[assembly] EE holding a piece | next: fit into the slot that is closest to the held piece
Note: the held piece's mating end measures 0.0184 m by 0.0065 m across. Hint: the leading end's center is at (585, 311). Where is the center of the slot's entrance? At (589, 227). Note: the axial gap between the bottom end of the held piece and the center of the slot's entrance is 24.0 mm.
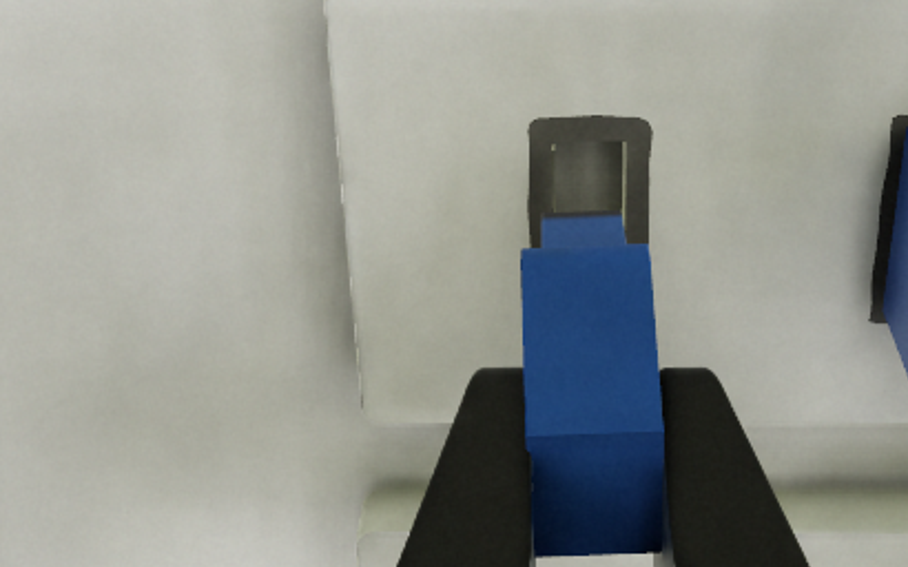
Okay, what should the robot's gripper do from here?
Swing the piece's tail end 4° to the far side, pivoting on its leading end. Shift the piece 5 mm to the far side. Then guide it straight in.

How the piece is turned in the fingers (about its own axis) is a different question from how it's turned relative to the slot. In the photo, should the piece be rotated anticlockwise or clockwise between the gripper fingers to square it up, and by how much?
It should be rotated 2° clockwise between the fingers.

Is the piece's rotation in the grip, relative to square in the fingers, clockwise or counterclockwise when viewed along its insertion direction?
Counterclockwise

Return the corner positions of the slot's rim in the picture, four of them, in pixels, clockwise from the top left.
(551, 139), (628, 139), (624, 308), (553, 308)

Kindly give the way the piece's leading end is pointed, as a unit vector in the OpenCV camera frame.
[-0.01, -0.40, 0.91]

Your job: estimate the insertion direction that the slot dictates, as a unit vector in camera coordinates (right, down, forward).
[0.02, -0.47, 0.88]

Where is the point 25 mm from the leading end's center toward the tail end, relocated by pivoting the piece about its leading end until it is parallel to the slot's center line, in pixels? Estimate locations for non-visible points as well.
(587, 507)

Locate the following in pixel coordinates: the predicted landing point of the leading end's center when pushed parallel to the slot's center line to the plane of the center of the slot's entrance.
(584, 184)
